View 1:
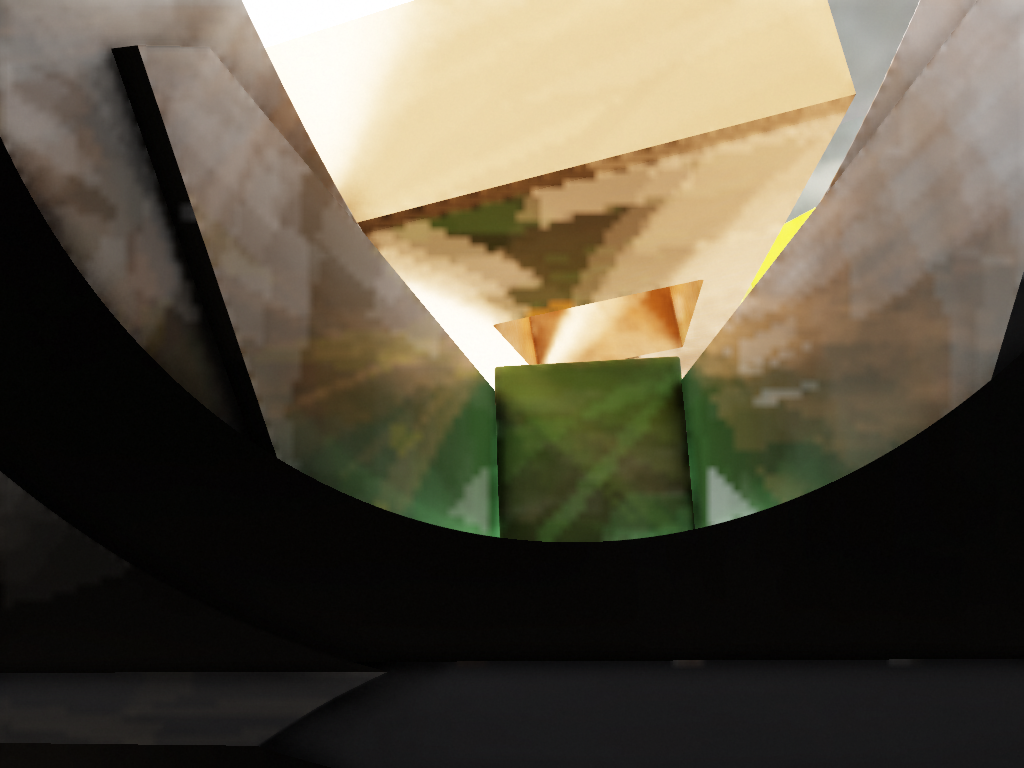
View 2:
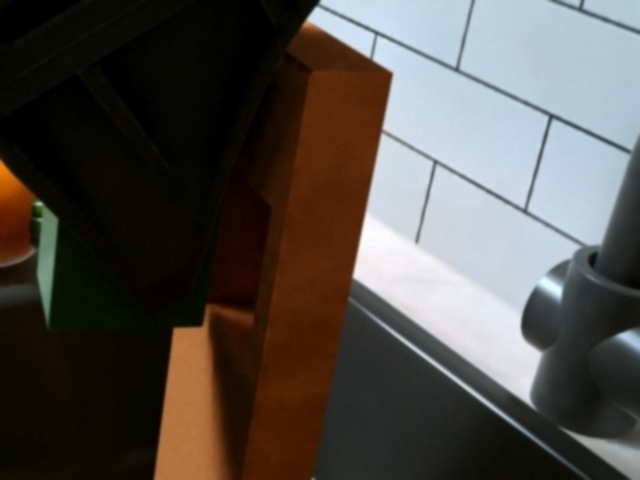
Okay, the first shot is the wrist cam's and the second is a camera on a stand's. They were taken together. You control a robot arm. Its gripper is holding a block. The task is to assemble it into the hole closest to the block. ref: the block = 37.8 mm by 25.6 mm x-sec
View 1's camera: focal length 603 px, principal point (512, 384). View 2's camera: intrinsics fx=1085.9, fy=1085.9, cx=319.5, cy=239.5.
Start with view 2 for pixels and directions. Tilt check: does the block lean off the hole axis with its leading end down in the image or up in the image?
Down

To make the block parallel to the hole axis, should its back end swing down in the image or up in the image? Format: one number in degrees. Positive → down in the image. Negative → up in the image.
3

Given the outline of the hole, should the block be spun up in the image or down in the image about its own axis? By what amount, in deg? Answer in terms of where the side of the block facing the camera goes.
6 degrees up

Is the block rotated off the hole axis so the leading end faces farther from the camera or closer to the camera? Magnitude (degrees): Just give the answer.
6 degrees closer

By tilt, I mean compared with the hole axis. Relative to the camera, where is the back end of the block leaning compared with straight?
Away from the camera

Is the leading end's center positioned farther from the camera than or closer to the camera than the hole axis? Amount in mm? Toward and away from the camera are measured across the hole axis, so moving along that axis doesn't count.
2 mm farther
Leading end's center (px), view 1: (584, 383)
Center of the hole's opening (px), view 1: (603, 337)
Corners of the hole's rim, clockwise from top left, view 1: (492, 324), (704, 278), (682, 347), (539, 375)
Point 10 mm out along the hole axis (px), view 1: (614, 393)
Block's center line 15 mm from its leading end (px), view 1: (589, 473)
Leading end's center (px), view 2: (202, 238)
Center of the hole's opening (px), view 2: (235, 259)
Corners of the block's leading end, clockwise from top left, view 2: (201, 150), (225, 198), (203, 327), (181, 274)
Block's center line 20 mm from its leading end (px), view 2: (124, 238)
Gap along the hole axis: 8 mm
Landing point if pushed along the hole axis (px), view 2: (231, 237)
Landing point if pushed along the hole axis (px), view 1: (575, 337)

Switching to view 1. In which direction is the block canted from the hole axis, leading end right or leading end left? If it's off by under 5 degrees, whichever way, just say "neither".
Right
